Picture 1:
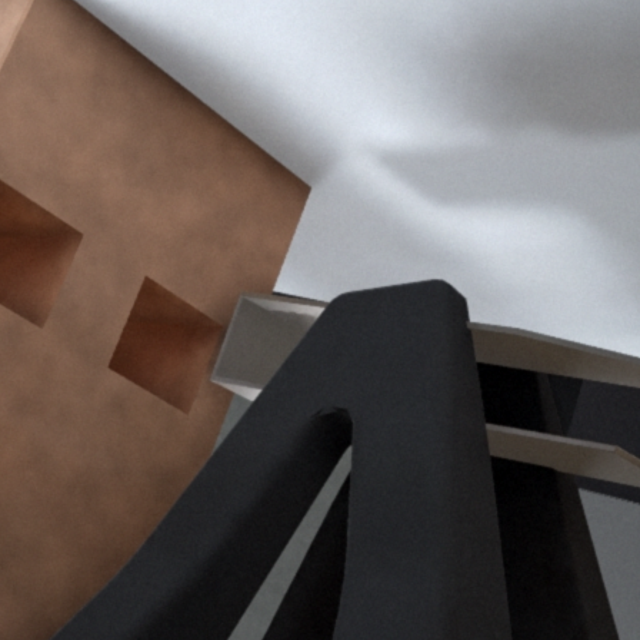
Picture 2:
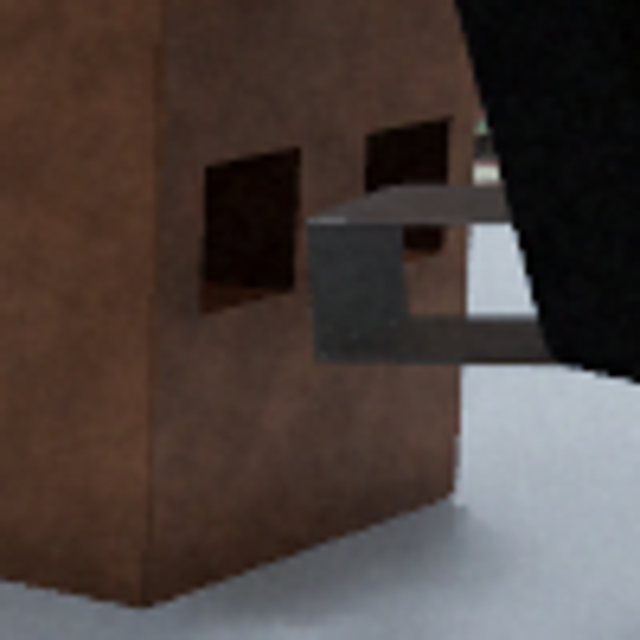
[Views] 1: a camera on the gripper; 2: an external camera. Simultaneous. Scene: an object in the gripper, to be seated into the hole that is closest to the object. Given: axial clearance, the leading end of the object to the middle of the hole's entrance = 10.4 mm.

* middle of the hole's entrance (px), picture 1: (167, 346)
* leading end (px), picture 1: (262, 354)
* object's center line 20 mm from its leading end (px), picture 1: (391, 376)
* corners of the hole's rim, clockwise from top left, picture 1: (145, 275), (222, 326), (188, 415), (107, 367)
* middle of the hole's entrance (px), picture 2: (251, 230)
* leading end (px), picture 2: (352, 272)
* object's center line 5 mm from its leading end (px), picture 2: (424, 272)
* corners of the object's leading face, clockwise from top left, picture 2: (301, 218), (390, 184), (400, 323), (313, 361)
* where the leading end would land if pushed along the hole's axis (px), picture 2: (213, 262)
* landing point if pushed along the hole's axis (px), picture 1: (202, 350)
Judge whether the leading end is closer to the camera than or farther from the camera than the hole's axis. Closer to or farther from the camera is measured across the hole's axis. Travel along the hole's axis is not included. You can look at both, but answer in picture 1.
farther
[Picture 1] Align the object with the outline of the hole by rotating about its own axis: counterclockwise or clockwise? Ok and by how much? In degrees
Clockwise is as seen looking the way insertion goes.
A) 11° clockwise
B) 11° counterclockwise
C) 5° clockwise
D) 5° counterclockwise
C
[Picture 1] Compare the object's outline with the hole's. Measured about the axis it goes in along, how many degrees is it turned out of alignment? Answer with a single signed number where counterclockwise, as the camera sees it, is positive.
+5 degrees
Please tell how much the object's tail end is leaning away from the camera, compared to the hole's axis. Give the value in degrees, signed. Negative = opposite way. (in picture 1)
-2
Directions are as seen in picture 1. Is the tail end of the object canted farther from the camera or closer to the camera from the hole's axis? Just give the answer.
closer
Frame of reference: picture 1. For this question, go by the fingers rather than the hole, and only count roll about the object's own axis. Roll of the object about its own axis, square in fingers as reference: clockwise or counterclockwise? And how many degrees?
7° counterclockwise
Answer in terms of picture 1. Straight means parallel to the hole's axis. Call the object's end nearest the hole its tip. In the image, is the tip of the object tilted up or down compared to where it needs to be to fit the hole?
up
